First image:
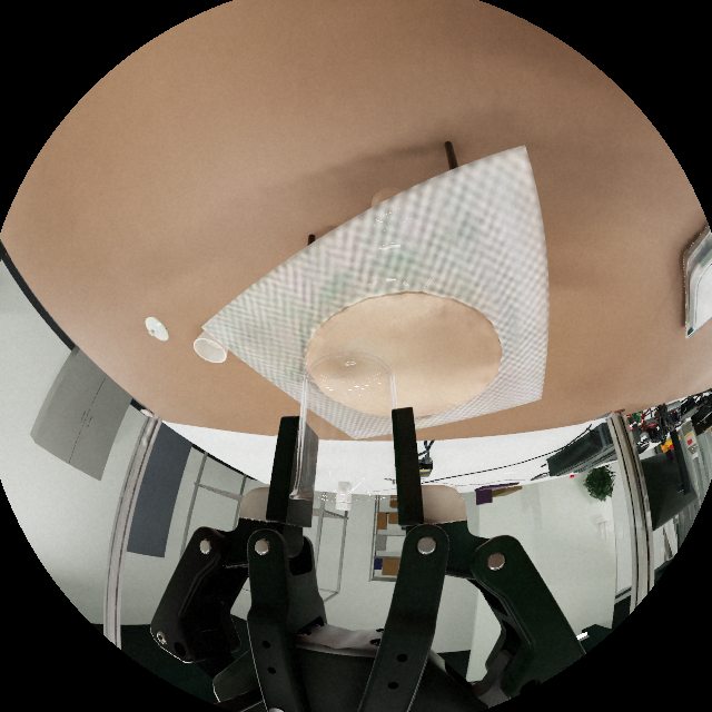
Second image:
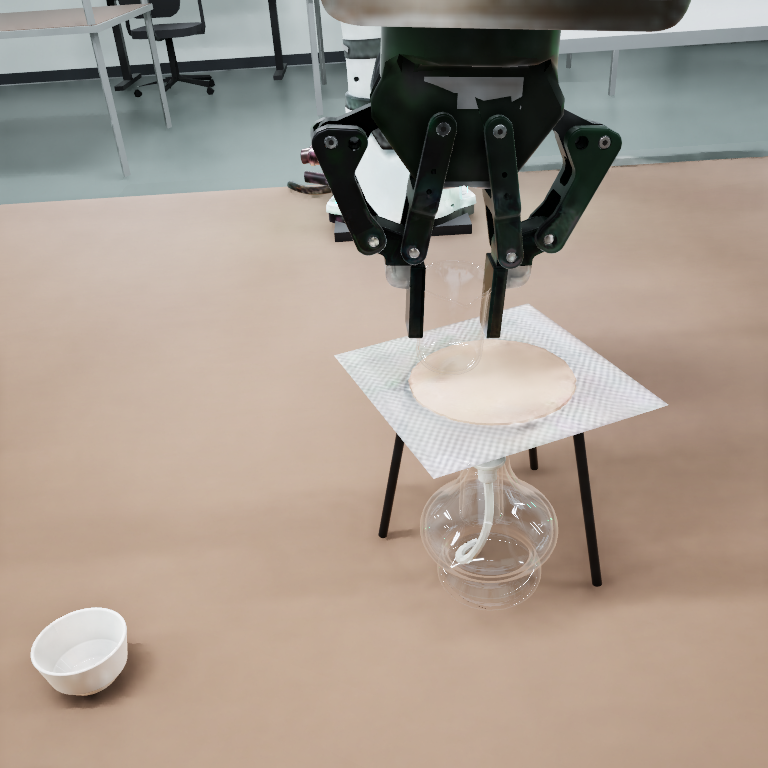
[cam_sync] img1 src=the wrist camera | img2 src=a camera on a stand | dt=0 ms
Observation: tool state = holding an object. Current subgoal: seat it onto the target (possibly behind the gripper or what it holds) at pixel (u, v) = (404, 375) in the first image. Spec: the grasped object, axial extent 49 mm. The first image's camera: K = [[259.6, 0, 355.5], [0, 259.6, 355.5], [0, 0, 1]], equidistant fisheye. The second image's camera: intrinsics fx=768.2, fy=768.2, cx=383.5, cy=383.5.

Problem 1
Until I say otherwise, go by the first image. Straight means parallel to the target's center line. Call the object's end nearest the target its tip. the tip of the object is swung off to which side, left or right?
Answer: left

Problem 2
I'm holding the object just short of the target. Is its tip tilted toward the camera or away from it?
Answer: Toward the camera.

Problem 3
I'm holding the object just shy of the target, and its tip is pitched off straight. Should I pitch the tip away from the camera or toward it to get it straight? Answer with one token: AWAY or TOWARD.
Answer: AWAY

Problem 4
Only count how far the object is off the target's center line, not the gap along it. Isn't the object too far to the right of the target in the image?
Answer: No

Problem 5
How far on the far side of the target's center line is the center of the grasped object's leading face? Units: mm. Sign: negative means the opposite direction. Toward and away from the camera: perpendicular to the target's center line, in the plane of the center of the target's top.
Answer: -9.3

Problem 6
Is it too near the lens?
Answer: Yes
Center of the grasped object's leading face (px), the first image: [349, 368]
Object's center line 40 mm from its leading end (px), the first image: [349, 473]
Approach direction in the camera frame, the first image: [0.09, -0.78, 0.63]
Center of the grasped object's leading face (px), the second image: [448, 359]
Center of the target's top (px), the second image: [491, 376]
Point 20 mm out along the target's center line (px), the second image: [492, 341]
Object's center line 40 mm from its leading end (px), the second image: [454, 294]
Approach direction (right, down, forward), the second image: [0.06, 0.86, 0.51]
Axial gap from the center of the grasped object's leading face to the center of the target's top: 4.2 mm
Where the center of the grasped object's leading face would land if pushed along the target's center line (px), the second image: [448, 366]
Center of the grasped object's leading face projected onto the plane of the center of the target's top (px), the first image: [350, 360]

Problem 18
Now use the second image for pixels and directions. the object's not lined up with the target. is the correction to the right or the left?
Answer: to the right

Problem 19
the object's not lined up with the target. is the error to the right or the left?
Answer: to the left
